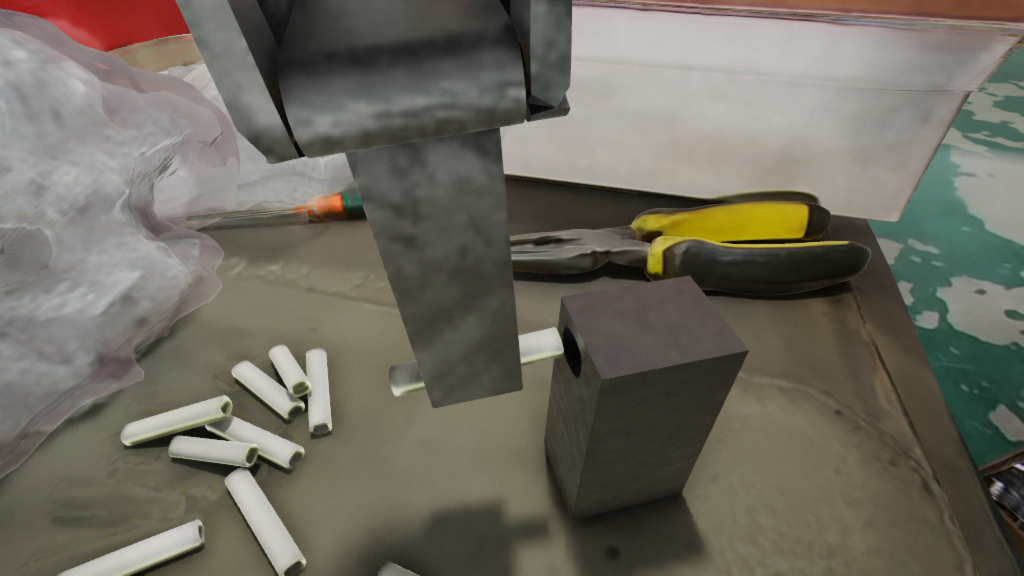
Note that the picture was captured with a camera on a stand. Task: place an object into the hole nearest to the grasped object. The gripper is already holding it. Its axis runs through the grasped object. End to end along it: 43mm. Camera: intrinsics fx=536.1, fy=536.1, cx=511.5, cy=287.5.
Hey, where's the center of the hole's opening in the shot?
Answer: [571, 351]
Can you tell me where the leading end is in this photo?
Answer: [560, 341]
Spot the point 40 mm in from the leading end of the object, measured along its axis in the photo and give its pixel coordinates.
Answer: [402, 379]
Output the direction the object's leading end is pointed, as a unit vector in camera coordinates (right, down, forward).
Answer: [0.97, -0.22, 0.07]
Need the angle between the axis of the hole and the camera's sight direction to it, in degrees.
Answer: 73°
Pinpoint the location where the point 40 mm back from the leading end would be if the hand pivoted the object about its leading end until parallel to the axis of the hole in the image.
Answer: [398, 370]
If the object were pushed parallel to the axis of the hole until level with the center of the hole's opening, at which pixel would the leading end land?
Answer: [572, 339]
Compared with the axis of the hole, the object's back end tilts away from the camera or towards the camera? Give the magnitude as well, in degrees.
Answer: Away, 9°
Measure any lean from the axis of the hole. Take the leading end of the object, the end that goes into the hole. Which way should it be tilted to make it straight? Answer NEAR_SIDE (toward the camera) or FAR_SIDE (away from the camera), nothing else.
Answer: FAR_SIDE
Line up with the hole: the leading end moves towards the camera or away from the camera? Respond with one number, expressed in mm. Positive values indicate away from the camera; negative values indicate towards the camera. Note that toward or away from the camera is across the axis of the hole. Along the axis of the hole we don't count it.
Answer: 2.9
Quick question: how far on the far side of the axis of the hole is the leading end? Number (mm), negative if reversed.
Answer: -2.9
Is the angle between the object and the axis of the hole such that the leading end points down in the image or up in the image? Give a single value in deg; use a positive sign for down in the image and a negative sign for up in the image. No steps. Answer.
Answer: -3
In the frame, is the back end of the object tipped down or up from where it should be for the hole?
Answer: down
